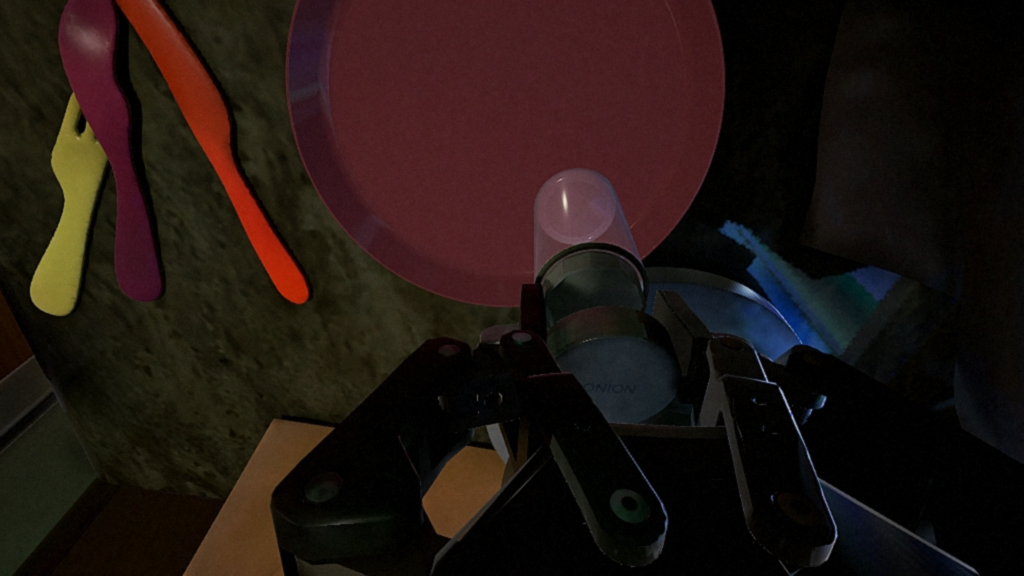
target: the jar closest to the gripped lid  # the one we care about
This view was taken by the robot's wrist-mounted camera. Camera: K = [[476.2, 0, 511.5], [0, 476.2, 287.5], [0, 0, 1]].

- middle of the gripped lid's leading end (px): (602, 356)
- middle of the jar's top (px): (593, 309)
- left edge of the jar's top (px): (542, 317)
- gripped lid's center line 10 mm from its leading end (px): (607, 380)
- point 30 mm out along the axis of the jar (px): (603, 367)
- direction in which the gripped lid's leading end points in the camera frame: [0.01, -0.63, 0.78]
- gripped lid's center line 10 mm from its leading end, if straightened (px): (606, 378)
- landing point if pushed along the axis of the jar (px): (594, 313)

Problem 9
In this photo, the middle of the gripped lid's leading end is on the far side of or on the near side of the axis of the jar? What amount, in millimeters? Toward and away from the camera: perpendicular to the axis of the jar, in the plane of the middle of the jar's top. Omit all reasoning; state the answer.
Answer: far side, 1.8 mm

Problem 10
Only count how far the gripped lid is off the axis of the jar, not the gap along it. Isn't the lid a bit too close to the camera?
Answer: No

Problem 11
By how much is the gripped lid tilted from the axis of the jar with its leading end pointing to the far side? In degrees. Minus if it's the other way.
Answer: -5

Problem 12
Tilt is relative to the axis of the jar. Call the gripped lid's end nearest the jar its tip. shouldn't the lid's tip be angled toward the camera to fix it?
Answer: no
